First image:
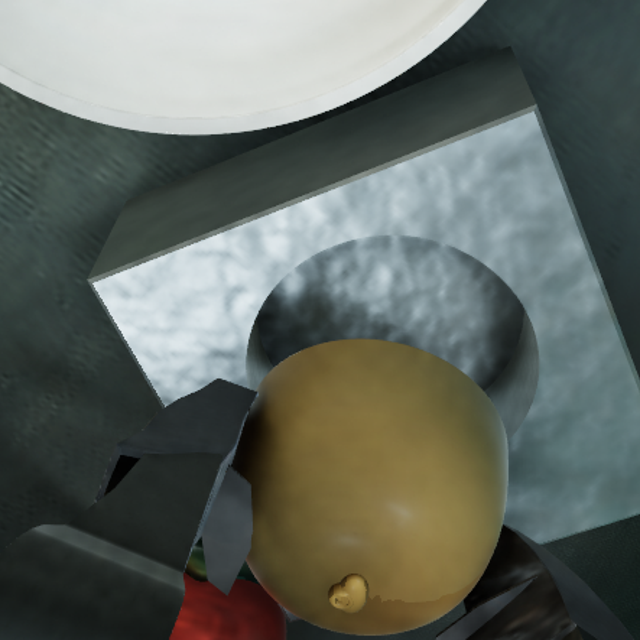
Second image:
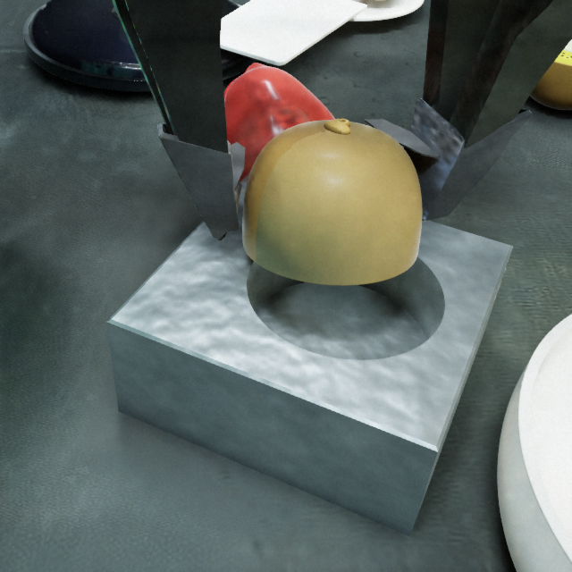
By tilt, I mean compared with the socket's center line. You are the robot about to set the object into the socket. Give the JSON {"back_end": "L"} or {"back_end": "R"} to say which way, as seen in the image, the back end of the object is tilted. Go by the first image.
{"back_end": "L"}
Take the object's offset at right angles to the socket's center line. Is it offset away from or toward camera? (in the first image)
Away
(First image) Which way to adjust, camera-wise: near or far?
Near.
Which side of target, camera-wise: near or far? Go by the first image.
Far.
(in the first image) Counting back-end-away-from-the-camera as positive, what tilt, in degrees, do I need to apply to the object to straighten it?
-10 degrees
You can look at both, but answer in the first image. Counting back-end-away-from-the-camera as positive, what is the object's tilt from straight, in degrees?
10 degrees
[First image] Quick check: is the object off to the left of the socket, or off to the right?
It's off to the left.
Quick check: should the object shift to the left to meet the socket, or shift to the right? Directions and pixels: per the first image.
It should shift to the right.
